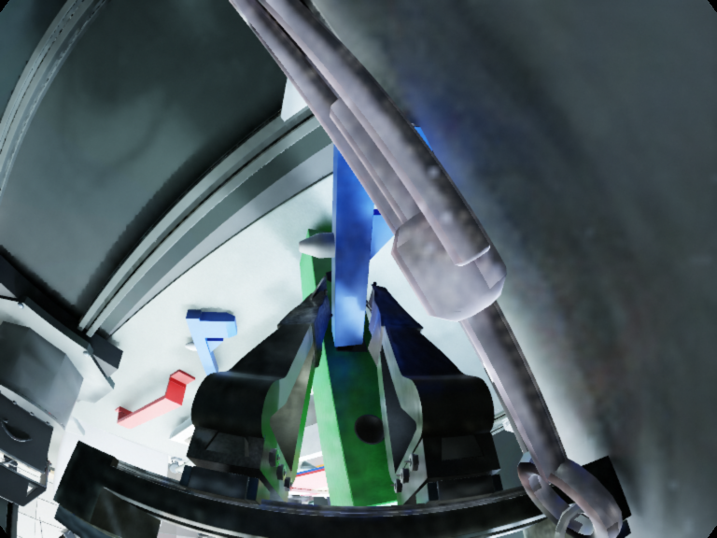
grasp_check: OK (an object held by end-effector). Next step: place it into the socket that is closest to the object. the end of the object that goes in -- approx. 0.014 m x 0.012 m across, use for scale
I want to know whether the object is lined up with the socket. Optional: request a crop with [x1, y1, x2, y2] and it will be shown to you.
[290, 240, 420, 370]
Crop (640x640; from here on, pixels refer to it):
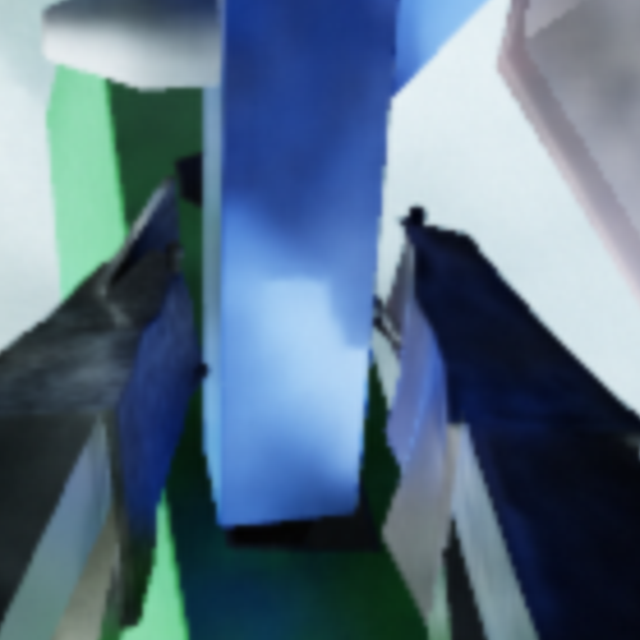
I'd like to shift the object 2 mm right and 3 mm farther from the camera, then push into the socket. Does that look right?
Not yet. Swing the object's rear end 15 degrees right, pivoting on its leading end. Then make that move, and push it straight in.
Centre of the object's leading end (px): (278, 479)
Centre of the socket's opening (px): (293, 494)
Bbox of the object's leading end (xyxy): [204, 433, 356, 528]
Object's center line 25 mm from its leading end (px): (286, 294)
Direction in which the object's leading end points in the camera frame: [-0.05, 0.84, 0.55]
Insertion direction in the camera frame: [-0.30, 0.76, 0.58]
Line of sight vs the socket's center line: 42 degrees
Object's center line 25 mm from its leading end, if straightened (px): (352, 315)
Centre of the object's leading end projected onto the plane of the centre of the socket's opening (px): (266, 507)
